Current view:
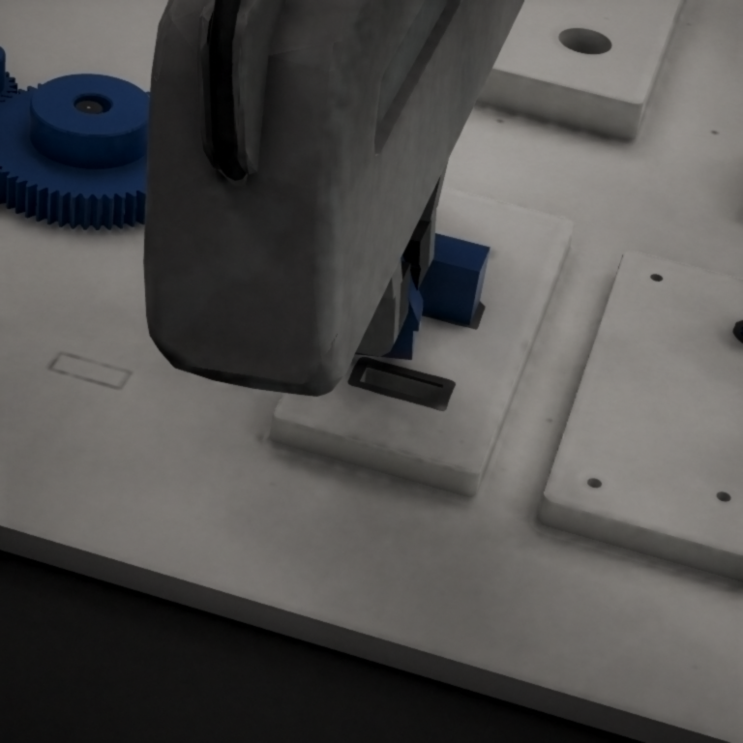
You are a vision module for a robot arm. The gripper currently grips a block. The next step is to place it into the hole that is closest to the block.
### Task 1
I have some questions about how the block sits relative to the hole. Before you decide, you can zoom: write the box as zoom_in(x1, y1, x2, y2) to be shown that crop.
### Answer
zoom_in(200, 230, 450, 480)
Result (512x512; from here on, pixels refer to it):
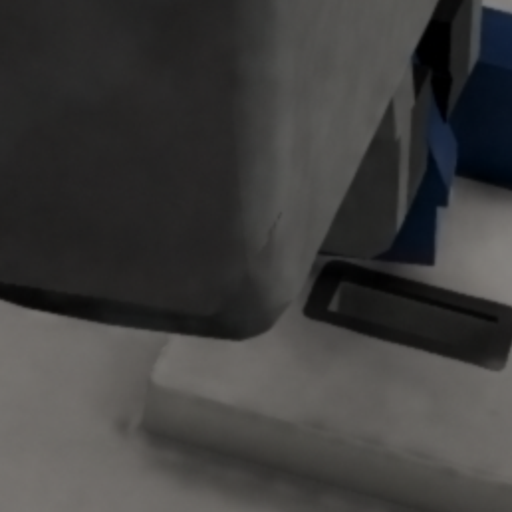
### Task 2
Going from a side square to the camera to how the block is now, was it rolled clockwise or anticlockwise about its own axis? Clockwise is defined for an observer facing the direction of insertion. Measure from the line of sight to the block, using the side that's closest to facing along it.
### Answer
clockwise
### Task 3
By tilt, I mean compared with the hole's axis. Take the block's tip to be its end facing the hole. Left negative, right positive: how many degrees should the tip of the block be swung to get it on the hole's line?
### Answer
-5.6°
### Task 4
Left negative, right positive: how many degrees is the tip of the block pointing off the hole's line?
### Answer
5.6°
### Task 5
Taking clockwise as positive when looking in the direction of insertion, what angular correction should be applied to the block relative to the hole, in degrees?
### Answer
8.8°
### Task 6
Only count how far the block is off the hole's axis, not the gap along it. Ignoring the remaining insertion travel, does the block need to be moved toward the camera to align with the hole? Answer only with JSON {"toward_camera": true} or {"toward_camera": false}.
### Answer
{"toward_camera": true}
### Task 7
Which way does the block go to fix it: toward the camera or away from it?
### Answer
Toward the camera, 6.6 mm.
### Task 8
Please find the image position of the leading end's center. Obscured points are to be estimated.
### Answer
(358, 241)
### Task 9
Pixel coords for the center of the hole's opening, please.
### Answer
(413, 313)
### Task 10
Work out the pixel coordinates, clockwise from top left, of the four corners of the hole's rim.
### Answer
(342, 273), (500, 317), (484, 354), (324, 309)
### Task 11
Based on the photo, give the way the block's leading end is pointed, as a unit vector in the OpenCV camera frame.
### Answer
[-0.03, 0.79, 0.61]
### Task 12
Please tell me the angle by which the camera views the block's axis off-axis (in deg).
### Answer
53.0 degrees
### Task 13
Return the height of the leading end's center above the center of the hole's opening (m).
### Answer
0.0041 m
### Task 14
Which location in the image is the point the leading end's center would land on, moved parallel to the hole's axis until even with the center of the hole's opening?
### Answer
(354, 269)
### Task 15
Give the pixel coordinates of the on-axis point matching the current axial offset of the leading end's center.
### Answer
(417, 286)
